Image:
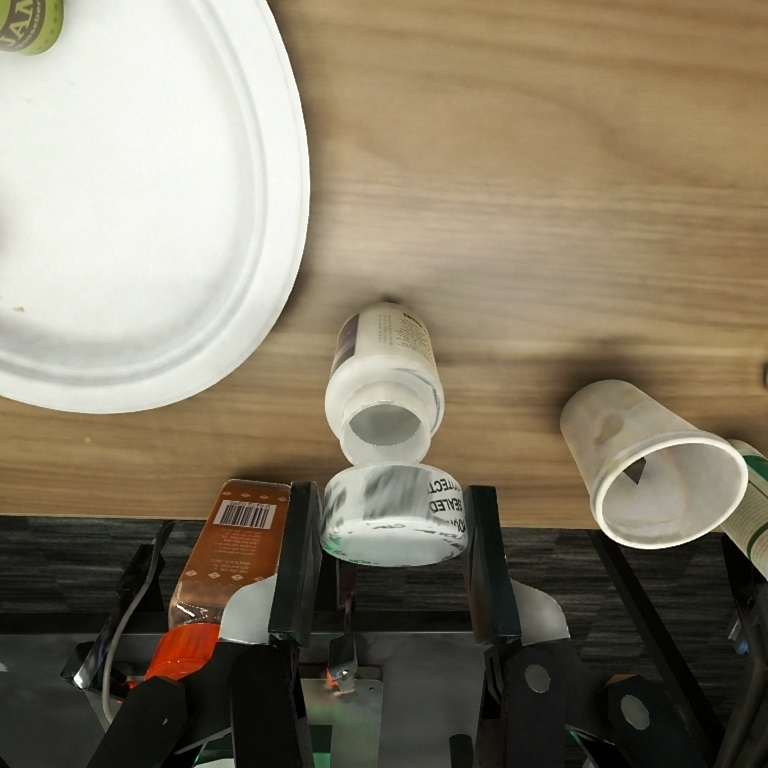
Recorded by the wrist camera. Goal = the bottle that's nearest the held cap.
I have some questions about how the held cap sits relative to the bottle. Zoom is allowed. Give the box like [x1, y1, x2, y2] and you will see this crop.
[250, 330, 530, 610]
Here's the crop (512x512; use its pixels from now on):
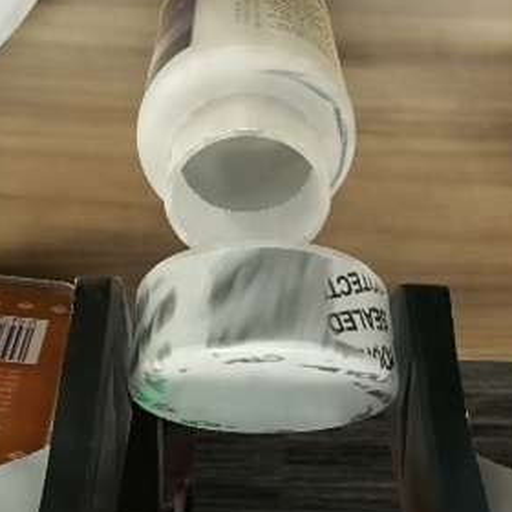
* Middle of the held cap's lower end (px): (261, 292)

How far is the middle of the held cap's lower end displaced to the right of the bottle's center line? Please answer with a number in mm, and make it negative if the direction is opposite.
1.9

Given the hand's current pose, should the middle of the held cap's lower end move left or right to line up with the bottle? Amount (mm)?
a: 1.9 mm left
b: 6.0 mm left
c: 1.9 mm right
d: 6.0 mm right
a

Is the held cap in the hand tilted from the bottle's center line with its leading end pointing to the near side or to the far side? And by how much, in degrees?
Near side, 24 deg
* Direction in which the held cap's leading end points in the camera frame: [0.01, -0.79, 0.61]

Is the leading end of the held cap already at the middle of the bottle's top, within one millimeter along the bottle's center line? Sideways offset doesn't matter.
No
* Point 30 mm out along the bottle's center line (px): (249, 315)
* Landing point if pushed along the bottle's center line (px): (257, 198)
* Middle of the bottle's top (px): (247, 200)
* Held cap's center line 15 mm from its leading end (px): (261, 388)
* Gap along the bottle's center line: 25.5 mm

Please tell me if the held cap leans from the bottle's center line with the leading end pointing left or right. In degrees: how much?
Right, 2 deg
